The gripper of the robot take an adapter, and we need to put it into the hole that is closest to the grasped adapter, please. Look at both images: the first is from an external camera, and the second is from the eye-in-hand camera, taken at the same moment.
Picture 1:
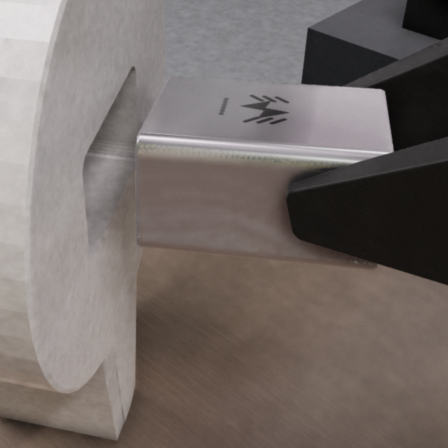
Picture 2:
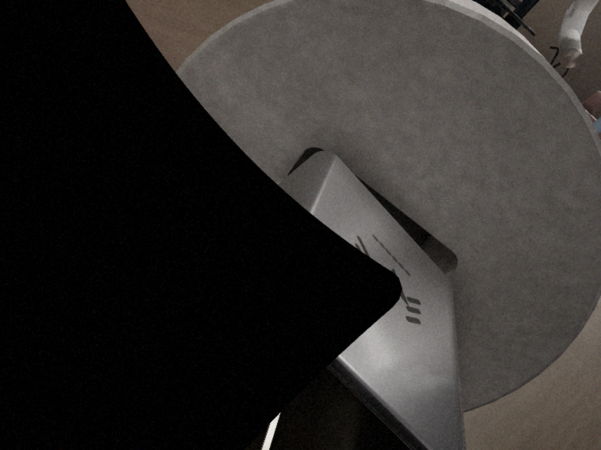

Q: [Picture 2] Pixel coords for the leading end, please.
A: (346, 252)

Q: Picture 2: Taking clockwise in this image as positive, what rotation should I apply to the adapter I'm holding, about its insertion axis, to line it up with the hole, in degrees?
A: -11°

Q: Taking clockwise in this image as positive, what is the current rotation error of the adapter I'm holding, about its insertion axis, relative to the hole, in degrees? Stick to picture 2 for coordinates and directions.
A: +11°

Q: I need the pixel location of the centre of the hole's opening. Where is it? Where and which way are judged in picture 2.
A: (350, 243)

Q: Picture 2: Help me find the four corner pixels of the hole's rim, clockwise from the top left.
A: (311, 140), (465, 261), (384, 334), (244, 227)

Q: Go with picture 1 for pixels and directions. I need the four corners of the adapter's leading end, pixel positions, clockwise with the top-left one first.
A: (169, 71), (167, 171), (134, 252), (133, 137)

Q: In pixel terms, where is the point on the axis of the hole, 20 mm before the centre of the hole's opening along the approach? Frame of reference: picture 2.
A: (333, 287)

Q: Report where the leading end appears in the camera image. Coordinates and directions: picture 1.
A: (152, 156)

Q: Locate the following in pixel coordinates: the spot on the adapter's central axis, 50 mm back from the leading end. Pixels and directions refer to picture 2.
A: (301, 428)

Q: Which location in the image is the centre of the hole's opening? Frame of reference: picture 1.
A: (113, 159)

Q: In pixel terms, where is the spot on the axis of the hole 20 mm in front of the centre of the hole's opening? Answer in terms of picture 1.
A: (195, 169)

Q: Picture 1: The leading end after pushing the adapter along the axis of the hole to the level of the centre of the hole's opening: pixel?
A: (111, 151)

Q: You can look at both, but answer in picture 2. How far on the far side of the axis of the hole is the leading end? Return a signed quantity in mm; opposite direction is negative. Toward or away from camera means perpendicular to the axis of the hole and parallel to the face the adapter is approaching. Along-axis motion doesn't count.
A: -3.2

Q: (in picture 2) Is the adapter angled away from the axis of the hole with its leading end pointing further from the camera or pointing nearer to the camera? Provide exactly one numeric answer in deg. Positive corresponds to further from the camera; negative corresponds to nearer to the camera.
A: 0

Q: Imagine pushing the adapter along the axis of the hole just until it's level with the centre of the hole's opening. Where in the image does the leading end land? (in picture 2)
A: (353, 232)

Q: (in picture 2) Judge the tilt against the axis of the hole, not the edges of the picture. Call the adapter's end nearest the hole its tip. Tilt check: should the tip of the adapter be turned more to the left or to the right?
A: right

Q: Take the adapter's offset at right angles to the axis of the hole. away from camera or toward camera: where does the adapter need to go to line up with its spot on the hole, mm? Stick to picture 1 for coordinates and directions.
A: away from camera, 2.7 mm

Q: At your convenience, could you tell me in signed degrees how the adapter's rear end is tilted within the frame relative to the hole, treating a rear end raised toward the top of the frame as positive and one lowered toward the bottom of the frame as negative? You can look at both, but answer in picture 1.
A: +3°

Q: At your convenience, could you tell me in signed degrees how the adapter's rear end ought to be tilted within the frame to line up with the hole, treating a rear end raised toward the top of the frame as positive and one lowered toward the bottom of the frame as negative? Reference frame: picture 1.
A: -3°
